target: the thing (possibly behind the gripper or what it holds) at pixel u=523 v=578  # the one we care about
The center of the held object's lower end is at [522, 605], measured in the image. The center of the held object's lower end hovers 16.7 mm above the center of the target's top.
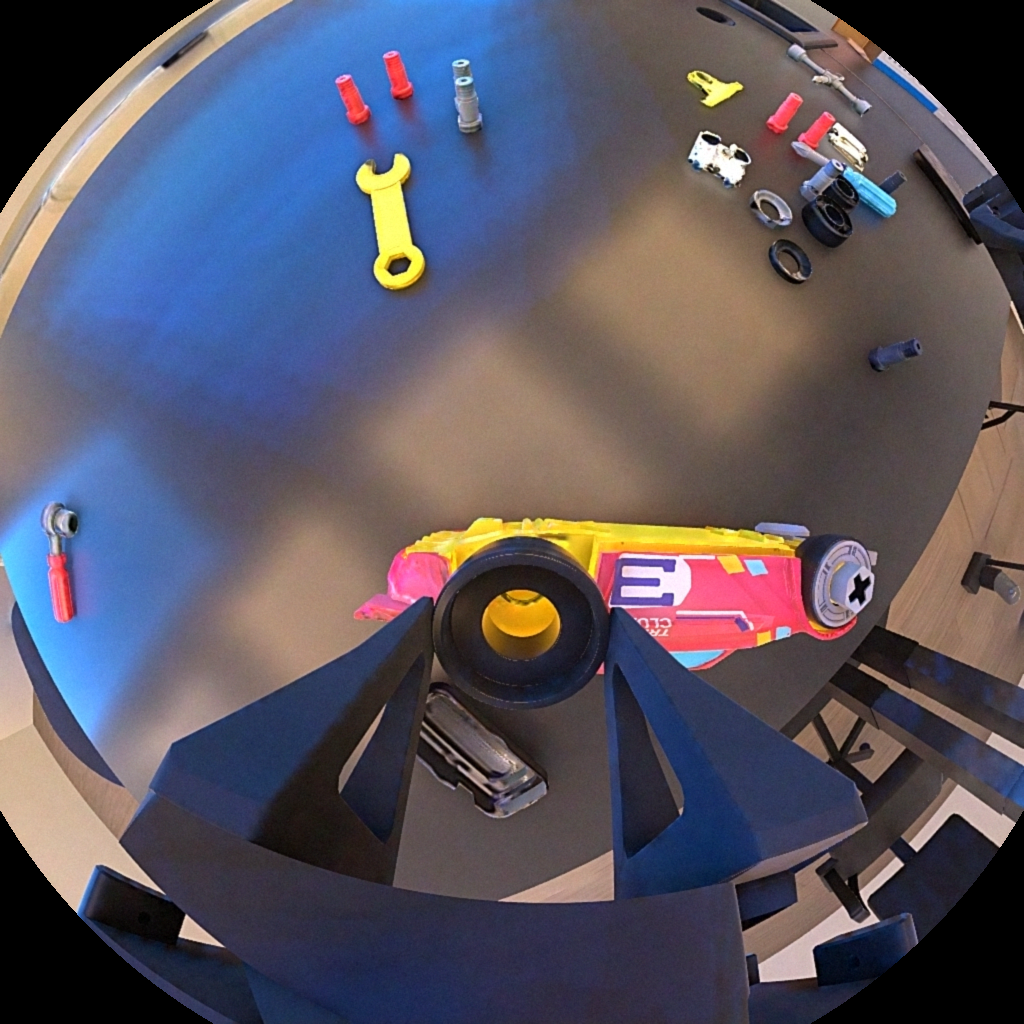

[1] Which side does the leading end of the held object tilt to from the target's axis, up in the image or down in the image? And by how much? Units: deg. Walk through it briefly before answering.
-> Leading end at [522, 605]
20 mm back along its center line: [520, 634]
If it were straight, that would be at [522, 626]
The difference has a component of 7.6 px down in the image
At about 3.57 px/mm, that's 7.6 / 3.57 = 2.1 mm
Its tail end leans asin(2.1 / 20) = 6° that way, so its leading end points up in the image
Answer: up, 6 degrees
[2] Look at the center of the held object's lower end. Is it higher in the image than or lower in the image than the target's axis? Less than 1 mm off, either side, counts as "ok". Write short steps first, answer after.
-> Leading end at [522, 605], target at [523, 578]
Gap along the axis ≈ 16.7 mm
Pushed straight on, it lands at [521, 591]
Its miss has a component of 13.0 px down in the image
Scale that way ≈ 2.8 px/mm
Offset = 13.0 / 2.8 = 4.6 mm
Answer: lower
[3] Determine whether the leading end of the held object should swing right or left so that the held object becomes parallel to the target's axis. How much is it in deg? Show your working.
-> Leading end at [522, 605]
20 mm back along its center line: [520, 634]
If it were straight, that would be at [522, 626]
The difference has a component of 2.1 px left
At about 3.84 px/mm, that's 2.1 / 3.84 = 0.5 mm
Its tail end leans asin(0.5 / 20) = 1° that way, so its leading end points right
Answer: left, 1 degree
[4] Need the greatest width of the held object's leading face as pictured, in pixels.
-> 143 px
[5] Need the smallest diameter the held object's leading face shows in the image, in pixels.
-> 131 px
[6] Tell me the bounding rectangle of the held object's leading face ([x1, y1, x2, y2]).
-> [450, 535, 593, 666]
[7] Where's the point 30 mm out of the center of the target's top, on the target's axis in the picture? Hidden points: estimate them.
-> [524, 602]
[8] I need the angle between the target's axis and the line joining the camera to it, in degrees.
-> 13 degrees
